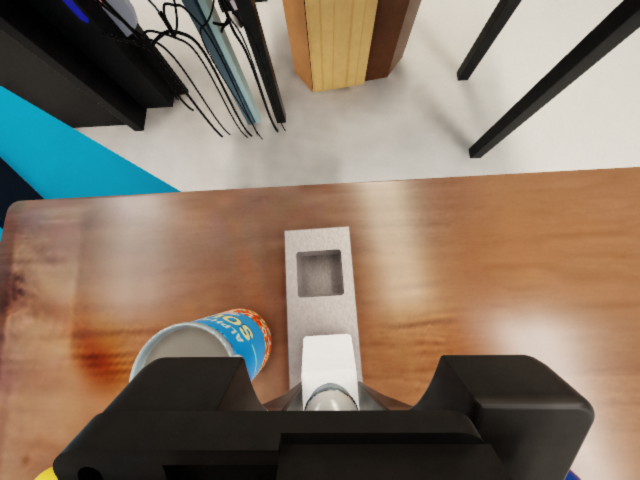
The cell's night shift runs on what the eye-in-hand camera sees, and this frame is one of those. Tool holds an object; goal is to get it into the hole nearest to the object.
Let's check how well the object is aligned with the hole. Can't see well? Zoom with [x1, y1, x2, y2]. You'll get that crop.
[260, 270, 400, 410]
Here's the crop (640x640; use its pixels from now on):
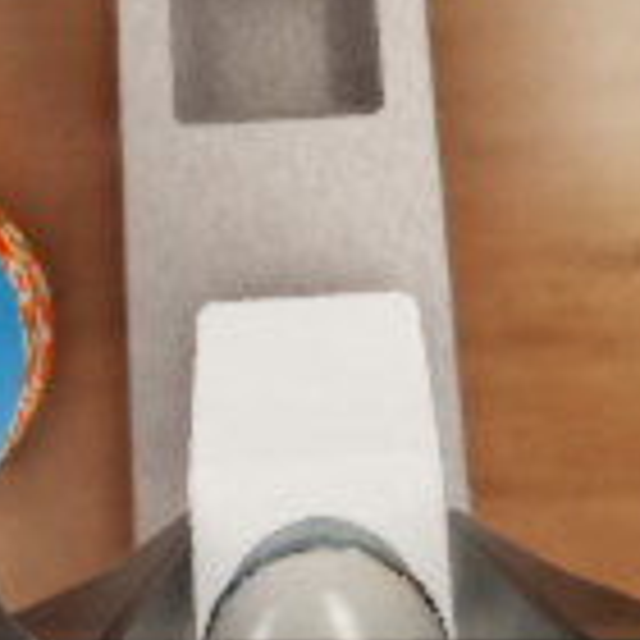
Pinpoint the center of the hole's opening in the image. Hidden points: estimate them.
(299, 458)
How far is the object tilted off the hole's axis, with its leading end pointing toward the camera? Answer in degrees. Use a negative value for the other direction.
4
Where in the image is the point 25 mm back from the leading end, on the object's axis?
(317, 481)
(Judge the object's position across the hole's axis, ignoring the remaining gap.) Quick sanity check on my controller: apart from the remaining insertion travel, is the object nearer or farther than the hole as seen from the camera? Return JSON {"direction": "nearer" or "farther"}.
{"direction": "nearer"}
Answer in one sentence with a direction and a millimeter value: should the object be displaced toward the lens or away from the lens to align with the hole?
It should be displaced 9 mm away from the lens.
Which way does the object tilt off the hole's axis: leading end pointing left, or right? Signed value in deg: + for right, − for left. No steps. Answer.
-2
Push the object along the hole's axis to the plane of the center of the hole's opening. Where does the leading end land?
(314, 401)
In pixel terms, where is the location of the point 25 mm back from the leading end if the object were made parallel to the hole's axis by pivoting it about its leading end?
(311, 467)
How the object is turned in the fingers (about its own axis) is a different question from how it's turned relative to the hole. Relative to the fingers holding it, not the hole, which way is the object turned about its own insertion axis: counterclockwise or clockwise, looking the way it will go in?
Counterclockwise
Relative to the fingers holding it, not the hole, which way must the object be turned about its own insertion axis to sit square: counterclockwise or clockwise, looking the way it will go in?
Clockwise
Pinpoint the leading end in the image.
(313, 407)
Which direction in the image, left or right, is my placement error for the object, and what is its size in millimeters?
Right, 2 mm
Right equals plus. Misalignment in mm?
2 mm
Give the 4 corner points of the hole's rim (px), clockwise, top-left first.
(182, 344), (402, 333), (422, 578), (192, 587)
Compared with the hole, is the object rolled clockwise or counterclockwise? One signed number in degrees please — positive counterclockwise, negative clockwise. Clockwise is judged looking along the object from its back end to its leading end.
0
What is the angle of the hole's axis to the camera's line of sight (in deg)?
20°
